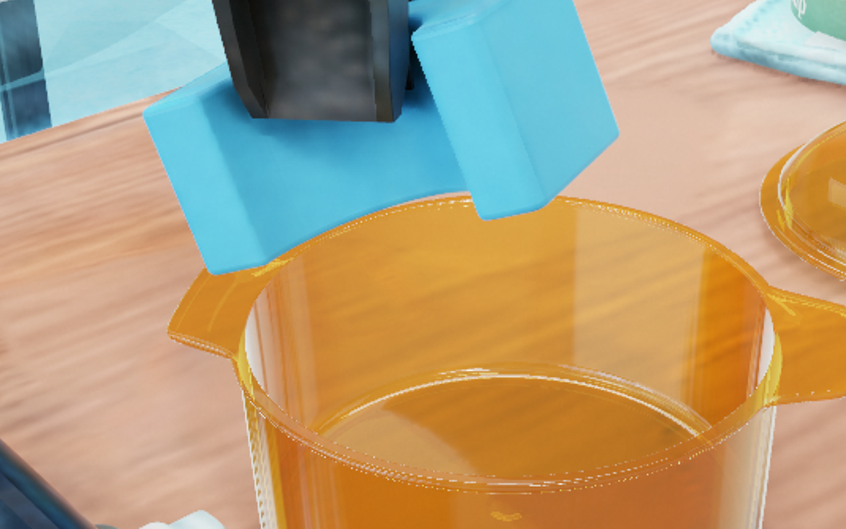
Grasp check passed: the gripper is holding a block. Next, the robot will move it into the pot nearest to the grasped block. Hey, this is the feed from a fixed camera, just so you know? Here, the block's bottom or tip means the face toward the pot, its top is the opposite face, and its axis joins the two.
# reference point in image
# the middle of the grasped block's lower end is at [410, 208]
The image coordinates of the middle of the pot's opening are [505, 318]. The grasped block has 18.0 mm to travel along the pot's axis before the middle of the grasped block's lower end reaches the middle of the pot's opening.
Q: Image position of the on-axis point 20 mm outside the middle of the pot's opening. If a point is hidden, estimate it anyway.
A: [504, 207]
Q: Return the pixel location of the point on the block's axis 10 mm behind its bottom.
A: [388, 150]
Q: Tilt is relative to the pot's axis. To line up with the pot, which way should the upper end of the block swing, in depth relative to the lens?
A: Toward the lens
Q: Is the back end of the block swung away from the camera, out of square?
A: Yes
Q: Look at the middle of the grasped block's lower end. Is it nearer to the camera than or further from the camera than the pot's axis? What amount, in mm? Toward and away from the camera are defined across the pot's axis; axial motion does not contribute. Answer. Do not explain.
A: 4.5 mm further
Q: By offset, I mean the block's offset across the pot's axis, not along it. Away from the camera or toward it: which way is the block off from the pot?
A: away
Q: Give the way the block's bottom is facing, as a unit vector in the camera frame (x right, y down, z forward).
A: [0.36, 0.91, 0.22]
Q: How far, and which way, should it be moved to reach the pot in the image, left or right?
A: 14.7 mm right
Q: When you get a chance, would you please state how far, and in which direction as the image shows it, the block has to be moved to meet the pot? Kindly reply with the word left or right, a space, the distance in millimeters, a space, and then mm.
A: right 14.7 mm
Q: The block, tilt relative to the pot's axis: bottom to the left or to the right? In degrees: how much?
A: 19° right
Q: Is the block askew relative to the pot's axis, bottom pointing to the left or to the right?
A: right
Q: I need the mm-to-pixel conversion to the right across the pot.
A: 6.3
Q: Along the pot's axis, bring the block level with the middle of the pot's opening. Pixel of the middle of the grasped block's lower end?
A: [414, 306]
